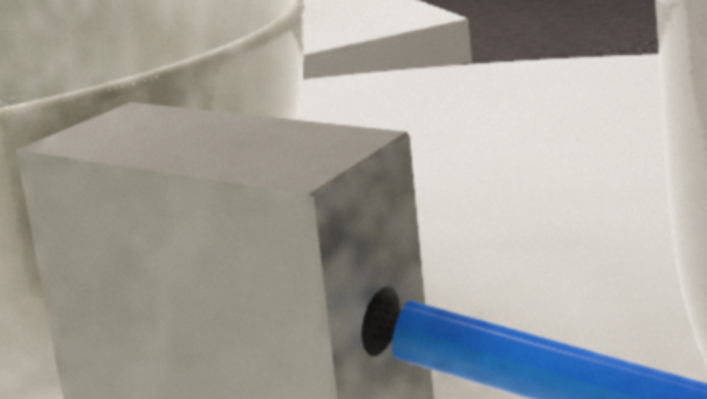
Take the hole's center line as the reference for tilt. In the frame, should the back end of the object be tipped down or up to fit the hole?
up

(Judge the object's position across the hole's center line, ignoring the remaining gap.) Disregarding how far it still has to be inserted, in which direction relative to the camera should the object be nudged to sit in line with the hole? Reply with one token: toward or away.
toward

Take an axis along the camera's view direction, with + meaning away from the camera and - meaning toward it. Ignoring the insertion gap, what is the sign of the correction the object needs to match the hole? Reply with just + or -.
-

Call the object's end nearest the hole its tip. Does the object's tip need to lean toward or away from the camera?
It needs to lean away from the camera.

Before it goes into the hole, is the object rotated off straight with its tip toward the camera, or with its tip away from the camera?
It's rotated with its tip toward the camera.

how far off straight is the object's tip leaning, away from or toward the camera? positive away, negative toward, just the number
-9°
